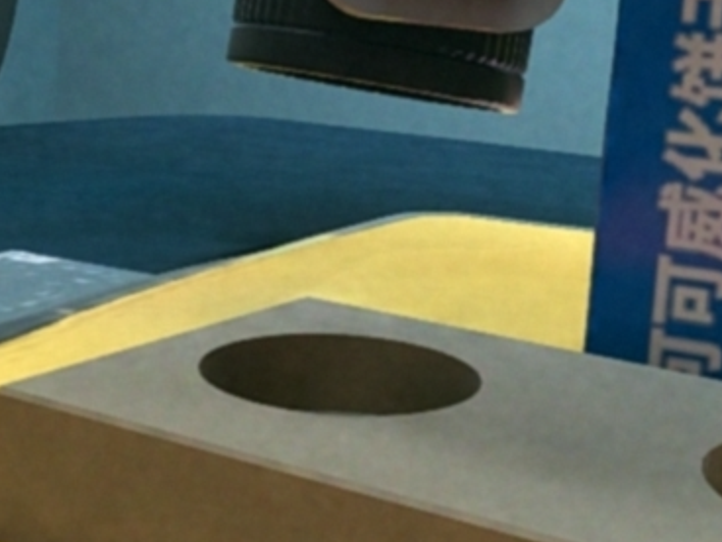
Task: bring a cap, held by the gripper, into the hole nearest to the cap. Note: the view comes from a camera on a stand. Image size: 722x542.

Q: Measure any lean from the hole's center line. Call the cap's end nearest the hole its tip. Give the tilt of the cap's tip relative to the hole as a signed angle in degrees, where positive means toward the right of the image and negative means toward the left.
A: -5°

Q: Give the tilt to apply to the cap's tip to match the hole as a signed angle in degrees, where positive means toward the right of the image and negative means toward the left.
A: +5°

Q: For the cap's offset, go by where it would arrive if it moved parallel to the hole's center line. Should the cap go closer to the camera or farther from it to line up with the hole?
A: Farther

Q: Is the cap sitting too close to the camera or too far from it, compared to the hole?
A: Too close

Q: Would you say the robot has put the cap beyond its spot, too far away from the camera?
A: No

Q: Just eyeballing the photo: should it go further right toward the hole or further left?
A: It should go further left.

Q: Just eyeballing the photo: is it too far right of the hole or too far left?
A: It's too far right.

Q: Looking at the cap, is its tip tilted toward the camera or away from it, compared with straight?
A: toward

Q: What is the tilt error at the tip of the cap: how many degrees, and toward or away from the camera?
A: 5° toward the camera
